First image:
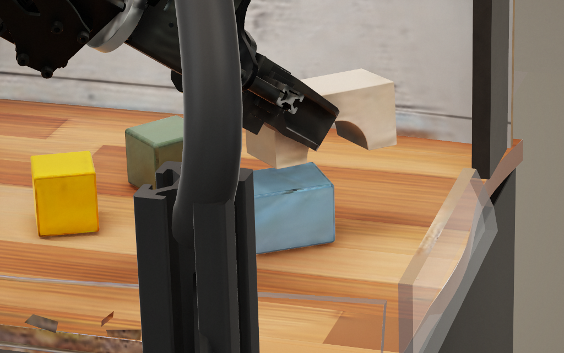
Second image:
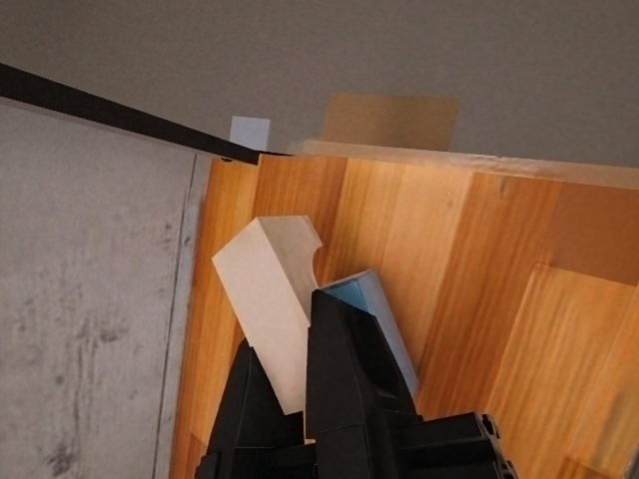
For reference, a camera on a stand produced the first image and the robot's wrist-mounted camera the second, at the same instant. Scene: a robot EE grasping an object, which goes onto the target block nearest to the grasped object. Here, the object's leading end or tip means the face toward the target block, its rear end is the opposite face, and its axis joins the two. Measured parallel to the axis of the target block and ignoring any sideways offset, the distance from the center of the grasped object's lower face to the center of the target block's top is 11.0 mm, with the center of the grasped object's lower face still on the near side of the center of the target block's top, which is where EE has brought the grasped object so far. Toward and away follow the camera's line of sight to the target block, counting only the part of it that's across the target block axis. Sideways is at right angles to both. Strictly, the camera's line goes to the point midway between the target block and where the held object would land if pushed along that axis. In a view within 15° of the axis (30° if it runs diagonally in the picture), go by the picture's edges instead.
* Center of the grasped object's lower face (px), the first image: (321, 149)
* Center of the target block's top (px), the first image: (259, 181)
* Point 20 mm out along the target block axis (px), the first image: (258, 140)
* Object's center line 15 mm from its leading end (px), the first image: (320, 117)
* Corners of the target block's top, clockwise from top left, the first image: (185, 179), (314, 160), (335, 184), (203, 204)
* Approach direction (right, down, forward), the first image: [0.03, 0.92, 0.38]
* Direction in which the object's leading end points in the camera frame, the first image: [0.05, 0.95, 0.30]
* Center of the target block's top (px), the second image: (351, 352)
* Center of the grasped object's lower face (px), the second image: (316, 294)
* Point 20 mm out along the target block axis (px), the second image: (332, 374)
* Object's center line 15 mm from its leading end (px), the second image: (294, 304)
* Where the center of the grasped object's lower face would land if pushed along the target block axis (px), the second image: (328, 288)
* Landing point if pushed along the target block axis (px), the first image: (322, 172)
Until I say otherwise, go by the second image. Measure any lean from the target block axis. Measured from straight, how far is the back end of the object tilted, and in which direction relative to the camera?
4.8°, away from the camera
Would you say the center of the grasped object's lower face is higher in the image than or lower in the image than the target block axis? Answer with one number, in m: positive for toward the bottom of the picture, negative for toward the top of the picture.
-0.0278
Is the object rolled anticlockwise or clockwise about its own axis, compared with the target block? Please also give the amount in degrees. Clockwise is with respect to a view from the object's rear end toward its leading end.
Anticlockwise, 9.7°
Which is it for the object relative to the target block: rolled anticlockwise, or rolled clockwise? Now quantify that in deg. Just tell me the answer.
Anticlockwise, 9.7°
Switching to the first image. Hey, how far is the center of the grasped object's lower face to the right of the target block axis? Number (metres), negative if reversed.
0.0281
